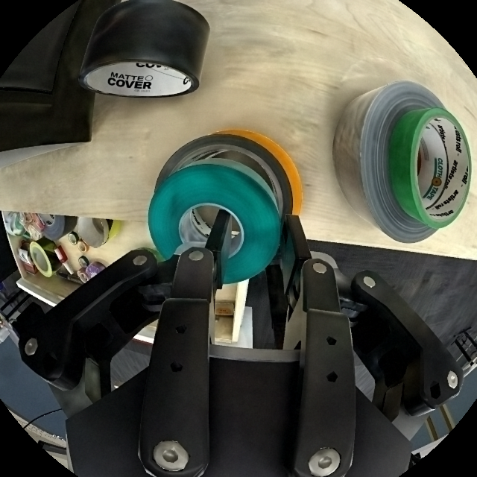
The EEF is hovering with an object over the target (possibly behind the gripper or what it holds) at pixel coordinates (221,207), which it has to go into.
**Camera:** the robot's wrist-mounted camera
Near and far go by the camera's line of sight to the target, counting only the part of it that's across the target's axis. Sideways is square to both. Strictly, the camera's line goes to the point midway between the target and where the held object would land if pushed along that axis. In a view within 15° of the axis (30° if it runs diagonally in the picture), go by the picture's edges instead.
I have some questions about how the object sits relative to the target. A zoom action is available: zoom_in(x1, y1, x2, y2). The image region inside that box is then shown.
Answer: zoom_in(130, 100, 360, 330)
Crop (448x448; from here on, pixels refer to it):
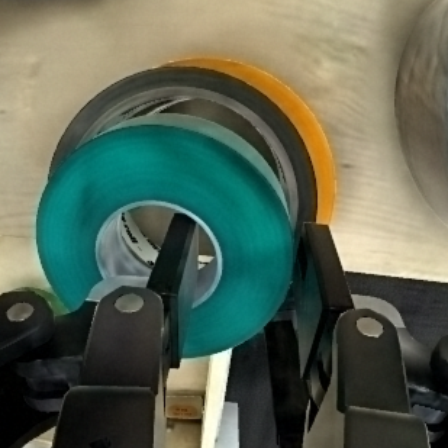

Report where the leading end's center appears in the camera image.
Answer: (170, 229)

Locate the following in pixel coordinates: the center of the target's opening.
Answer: (177, 209)

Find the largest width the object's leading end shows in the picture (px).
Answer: 229

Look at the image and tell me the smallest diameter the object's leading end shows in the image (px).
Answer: 204

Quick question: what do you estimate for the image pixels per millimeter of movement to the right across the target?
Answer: 3.0

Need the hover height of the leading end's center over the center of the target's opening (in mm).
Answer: 10.8

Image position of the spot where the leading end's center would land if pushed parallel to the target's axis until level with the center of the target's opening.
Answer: (175, 220)

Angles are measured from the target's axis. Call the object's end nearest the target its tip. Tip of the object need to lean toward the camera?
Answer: No

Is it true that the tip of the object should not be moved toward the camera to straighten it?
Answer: Yes

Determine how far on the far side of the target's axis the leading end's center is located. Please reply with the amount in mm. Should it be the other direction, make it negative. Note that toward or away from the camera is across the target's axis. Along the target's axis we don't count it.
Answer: 3.7

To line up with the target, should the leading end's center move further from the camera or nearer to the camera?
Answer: Nearer
